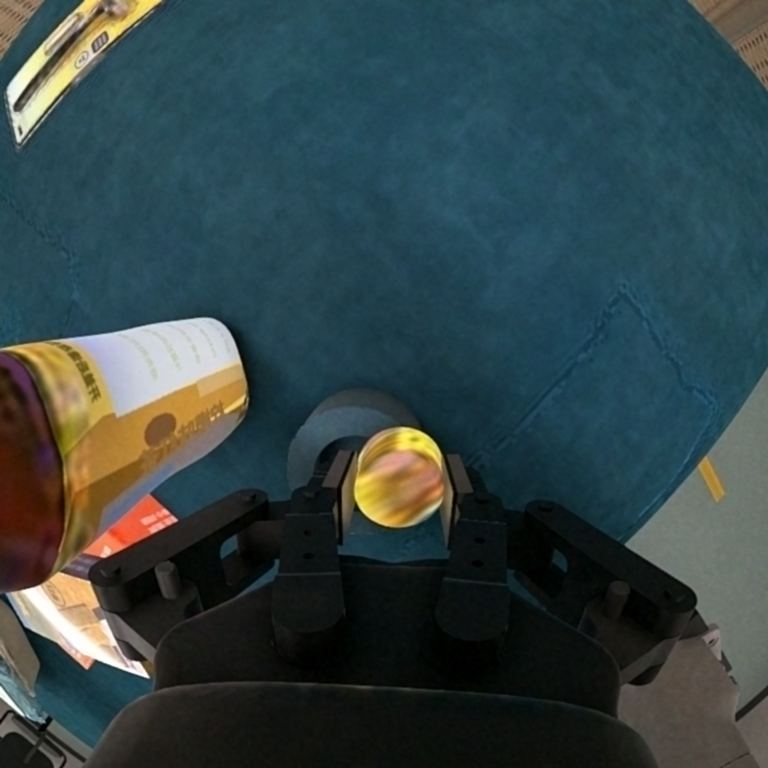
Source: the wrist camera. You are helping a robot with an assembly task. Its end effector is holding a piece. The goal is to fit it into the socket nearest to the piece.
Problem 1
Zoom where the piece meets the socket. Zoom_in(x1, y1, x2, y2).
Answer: zoom_in(250, 290, 540, 580)
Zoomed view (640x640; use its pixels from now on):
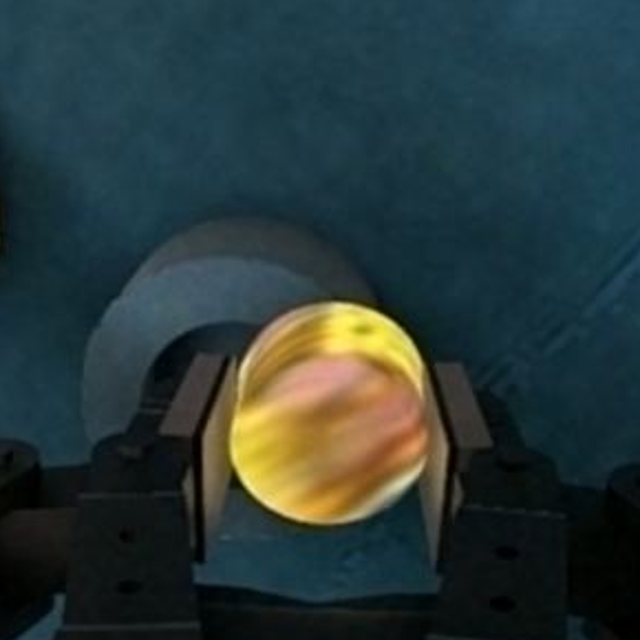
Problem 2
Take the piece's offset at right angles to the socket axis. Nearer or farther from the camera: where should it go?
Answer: farther
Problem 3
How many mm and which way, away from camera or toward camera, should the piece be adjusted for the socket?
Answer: 14.8 mm away from the camera.
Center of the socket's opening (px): (232, 409)
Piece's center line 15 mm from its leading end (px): (328, 426)
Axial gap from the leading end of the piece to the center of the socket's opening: 13.1 mm
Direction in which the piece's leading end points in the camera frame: [0.07, -0.29, 0.96]
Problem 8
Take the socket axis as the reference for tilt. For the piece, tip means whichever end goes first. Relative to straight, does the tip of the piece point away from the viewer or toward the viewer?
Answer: toward
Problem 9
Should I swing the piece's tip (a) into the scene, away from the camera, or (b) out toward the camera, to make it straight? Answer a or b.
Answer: a
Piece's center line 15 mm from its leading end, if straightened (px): (329, 420)
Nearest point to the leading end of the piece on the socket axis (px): (224, 437)
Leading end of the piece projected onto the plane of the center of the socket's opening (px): (331, 359)
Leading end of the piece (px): (330, 385)
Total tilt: 5°
